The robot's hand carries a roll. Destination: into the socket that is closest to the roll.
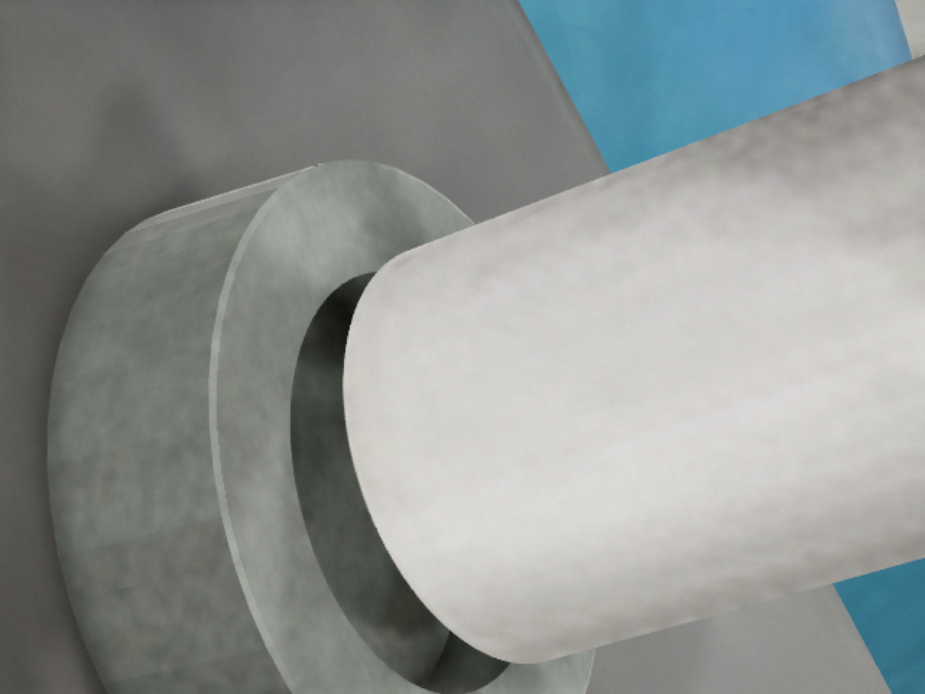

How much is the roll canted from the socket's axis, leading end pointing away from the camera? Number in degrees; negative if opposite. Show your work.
If it were straight, the roll would be seen about 57° from end-on
It's seen about 56° from end-on
Its rear end leans 57 - 56 = 1° toward the camera, so its leading end points away from the camera
So: 1
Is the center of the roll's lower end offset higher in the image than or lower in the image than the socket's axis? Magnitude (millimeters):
Higher, 1.9 mm
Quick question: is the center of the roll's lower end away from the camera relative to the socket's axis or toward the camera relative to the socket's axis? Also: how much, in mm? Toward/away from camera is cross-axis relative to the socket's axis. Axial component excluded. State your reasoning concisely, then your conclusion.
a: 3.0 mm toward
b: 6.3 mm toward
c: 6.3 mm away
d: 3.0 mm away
Leading end at (479, 454), socket at (422, 481)
Gap along the axis ≈ 13.3 mm
Pushed straight in, it lands at (408, 472)
Its miss has a component of 11.0 px toward the camera
Scale that way ≈ 3.62 px/mm
Offset = 11.0 / 3.62 = 3.0 mm
So: a
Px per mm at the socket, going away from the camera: 3.6
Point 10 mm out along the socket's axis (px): (475, 468)
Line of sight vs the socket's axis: 56°
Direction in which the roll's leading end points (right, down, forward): [-0.78, 0.28, 0.56]
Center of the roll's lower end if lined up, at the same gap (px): (493, 464)
